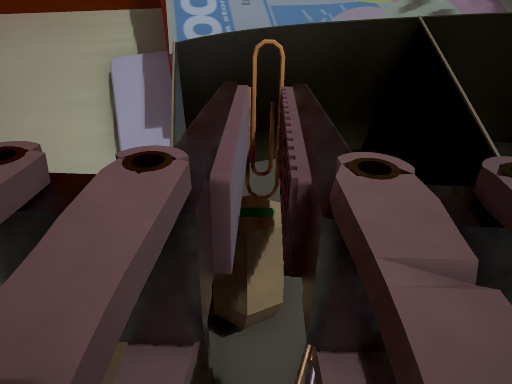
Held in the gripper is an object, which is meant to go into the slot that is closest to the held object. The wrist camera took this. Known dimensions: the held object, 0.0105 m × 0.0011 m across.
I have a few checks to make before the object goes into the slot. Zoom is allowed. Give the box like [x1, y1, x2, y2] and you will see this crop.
[170, 100, 340, 270]
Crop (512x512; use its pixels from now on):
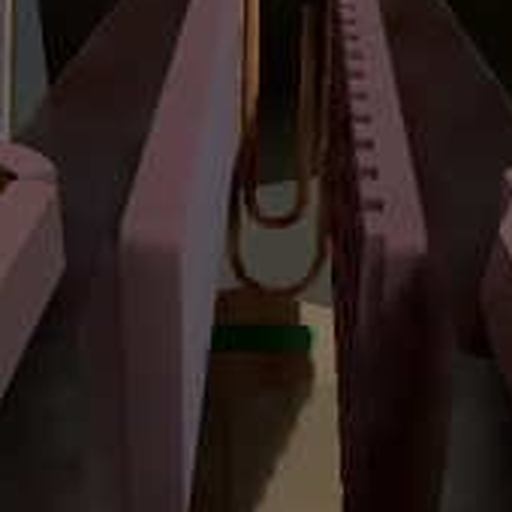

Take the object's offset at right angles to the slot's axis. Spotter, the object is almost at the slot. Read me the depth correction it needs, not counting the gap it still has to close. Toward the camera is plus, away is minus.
+3 mm

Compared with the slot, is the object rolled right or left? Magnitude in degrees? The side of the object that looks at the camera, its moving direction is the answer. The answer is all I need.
1° left

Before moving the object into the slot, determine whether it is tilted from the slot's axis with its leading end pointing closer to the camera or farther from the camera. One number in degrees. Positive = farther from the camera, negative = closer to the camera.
0

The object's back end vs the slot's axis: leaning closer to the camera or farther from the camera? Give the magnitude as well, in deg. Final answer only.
0°
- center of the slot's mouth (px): (237, 337)
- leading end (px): (276, 297)
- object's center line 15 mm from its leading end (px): (280, 162)
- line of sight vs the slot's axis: 63°
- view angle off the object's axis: 65°
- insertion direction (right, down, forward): [-0.01, 0.91, 0.41]
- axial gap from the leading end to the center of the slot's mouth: 3 mm
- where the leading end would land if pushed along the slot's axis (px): (275, 325)
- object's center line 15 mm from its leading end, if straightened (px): (278, 162)
